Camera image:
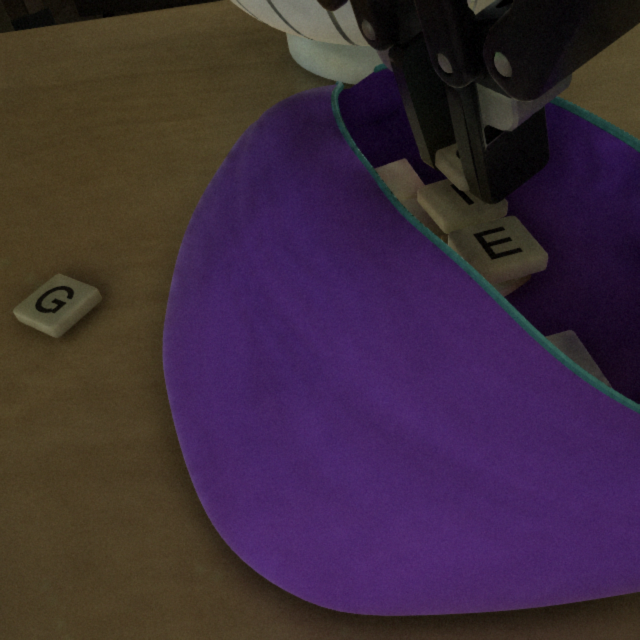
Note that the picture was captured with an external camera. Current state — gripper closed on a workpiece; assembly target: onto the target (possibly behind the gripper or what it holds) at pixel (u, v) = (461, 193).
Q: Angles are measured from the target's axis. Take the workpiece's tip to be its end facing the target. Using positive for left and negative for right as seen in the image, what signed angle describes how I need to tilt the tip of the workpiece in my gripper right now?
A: -2.6°
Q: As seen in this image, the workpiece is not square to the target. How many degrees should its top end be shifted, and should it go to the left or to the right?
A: 2.6 degrees, to the left
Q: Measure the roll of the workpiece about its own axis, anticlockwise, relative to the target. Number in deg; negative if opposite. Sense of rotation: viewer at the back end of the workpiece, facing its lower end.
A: 0.2
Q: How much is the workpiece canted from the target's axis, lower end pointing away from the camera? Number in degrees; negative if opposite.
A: -2.3
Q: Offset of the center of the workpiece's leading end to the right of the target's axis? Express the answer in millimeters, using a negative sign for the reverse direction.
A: 3.5
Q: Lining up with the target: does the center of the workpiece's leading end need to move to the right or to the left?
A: Left
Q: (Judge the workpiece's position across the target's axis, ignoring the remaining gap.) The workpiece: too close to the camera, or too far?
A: Too far
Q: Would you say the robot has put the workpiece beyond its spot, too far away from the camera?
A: Yes
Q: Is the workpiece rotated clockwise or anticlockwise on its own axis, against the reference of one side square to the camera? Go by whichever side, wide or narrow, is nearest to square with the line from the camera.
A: Anticlockwise
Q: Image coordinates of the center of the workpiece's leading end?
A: (475, 168)
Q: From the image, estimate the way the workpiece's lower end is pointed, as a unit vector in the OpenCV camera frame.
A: [0.08, 0.73, 0.68]
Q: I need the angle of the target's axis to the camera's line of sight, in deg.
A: 55.8°
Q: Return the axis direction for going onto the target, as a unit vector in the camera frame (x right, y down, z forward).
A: [0.13, 0.70, 0.70]
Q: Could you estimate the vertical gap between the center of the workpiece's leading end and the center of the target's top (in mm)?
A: 5.3 mm
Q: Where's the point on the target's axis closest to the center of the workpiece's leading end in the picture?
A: (462, 177)
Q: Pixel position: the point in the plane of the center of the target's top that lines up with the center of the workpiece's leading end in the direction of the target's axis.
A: (475, 184)
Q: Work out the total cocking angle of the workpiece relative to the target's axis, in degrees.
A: 3.5°
